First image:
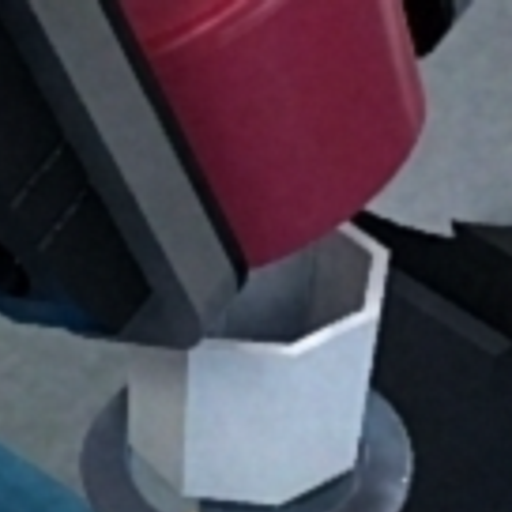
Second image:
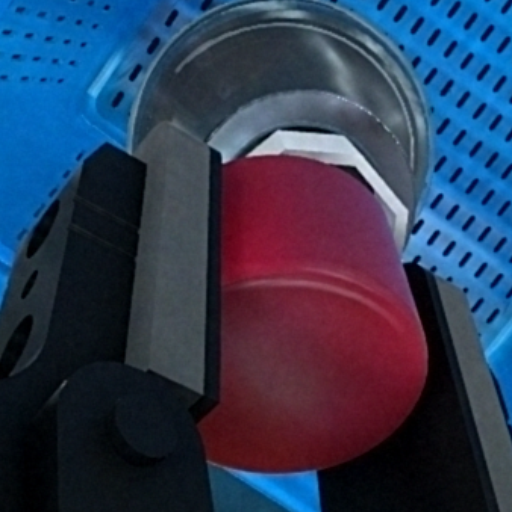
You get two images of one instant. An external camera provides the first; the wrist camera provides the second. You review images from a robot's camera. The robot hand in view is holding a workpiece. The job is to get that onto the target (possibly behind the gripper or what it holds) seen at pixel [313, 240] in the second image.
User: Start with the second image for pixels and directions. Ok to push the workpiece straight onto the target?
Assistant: No. Swing the workpiece's rear end 2 degrees to the left and 22 degrees toward the top of the picture, pivoting on its leading end. Move the workpiece 6.0 mm to the right. Then guide it straight on.
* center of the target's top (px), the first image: (259, 273)
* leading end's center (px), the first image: (261, 164)
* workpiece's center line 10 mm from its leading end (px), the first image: (224, 64)
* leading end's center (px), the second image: (268, 260)
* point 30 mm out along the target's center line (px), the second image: (343, 317)
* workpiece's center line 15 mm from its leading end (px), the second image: (279, 346)
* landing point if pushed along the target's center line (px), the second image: (266, 245)
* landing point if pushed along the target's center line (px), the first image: (255, 234)
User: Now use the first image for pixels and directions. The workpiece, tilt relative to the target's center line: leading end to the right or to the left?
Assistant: right
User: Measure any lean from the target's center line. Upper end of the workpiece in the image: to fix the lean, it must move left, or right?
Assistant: right
